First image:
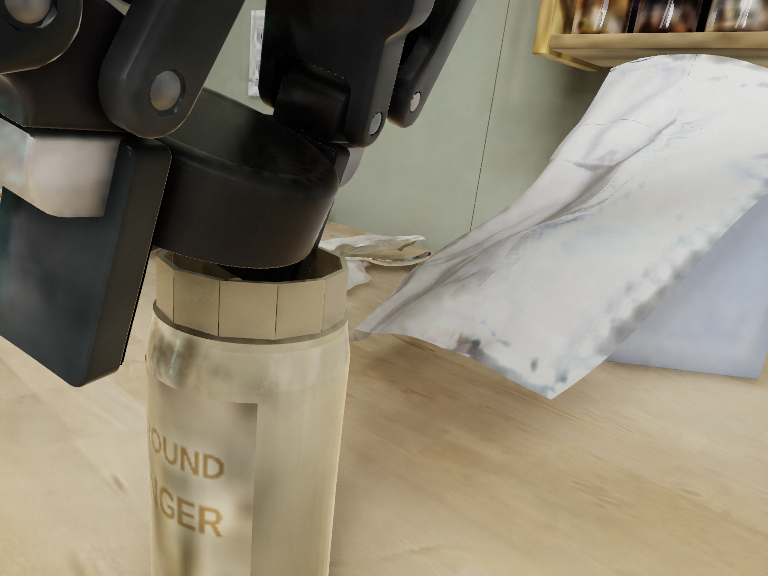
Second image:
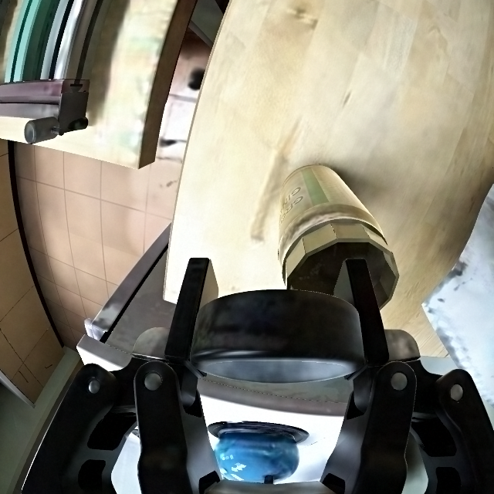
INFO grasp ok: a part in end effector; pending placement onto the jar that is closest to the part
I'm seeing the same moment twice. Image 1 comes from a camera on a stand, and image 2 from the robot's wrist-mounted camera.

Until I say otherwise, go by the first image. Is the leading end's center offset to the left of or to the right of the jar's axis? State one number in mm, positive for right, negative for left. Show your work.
Leading end at (189, 197), jar at (257, 256)
Gap along the axis ≈ 15.6 mm
Pushed straight on, it lands at (188, 278)
Its miss has a component of 67.2 px left
Scale that way ≈ 4.91 px/mm
Offset = 67.2 / 4.91 = 13.7 mm
=> -13.7
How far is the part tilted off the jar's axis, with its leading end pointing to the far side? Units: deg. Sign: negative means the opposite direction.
12
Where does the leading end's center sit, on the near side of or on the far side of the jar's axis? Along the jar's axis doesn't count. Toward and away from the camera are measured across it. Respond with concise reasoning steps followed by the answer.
The first image: leading end at (189, 197), jar at (257, 256)
The second image: leading end at (277, 325), jar at (343, 290)
Let g be the gap along the axis, d the offset away from the first image's camera, and s the offset to the right in the first image
s ≈ -13.7 mm
In the first image it looks 10.2 mm out along the axis: 0.97 g + 0.25 d + 0.01 s = 10.2
In the second image it looks -21.9 mm across the axis (right is positive): 0.97 d + 0.23 s = -21.9
Solving: g = 15.6 mm, d = -19.3 mm
=> near side
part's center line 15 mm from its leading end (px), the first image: (214, 122)
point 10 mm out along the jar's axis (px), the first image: (259, 213)
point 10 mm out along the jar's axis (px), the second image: (349, 310)
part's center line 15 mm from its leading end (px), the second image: (276, 373)
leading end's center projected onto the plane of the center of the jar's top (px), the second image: (278, 291)
